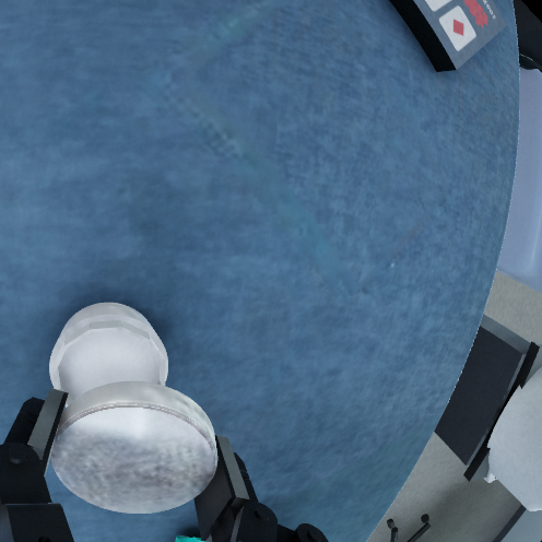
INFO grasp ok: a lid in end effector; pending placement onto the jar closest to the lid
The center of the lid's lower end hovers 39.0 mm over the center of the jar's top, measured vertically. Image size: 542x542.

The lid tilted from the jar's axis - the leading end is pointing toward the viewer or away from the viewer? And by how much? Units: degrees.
5° toward
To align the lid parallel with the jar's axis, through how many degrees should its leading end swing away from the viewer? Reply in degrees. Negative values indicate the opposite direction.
+5
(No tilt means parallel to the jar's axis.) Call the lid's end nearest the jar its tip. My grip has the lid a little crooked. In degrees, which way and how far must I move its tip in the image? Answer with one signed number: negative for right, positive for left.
8°
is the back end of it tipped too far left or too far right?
left
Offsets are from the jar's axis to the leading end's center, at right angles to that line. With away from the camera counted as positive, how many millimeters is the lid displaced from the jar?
4.4 mm
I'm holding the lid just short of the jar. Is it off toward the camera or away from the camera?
It's off away from the camera.
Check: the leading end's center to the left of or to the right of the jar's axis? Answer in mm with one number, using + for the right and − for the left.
+7.1
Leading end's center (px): [135, 443]
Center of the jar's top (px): [110, 379]
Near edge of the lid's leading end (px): [128, 379]
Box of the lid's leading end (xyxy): [56, 379, 214, 491]
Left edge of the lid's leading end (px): [58, 443]
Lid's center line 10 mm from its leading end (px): [133, 464]
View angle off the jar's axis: 30°
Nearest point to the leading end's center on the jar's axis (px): [113, 436]
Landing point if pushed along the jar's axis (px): [127, 386]
